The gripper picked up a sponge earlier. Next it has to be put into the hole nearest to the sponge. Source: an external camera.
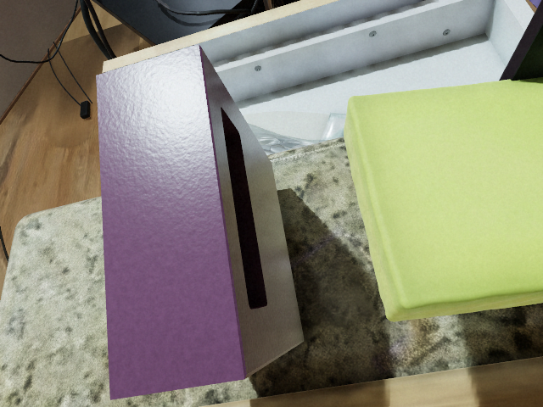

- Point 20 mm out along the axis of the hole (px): (296, 195)
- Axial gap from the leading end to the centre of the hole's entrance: 0.0411 m
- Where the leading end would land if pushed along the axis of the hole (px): (232, 231)
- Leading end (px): (362, 203)
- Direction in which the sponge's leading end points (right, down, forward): [-0.99, 0.12, 0.02]
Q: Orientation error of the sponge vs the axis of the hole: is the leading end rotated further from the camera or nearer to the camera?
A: Nearer
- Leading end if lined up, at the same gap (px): (353, 182)
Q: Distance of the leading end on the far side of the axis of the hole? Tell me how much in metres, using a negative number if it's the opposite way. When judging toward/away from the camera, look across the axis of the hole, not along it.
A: -0.0224
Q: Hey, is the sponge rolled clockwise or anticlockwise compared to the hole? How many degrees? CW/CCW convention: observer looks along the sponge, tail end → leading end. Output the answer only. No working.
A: Clockwise, 13 degrees
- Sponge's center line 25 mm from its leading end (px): (446, 193)
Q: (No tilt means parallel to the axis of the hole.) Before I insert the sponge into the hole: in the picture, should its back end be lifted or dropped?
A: Lifted
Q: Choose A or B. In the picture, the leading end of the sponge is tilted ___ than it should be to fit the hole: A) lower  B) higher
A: B
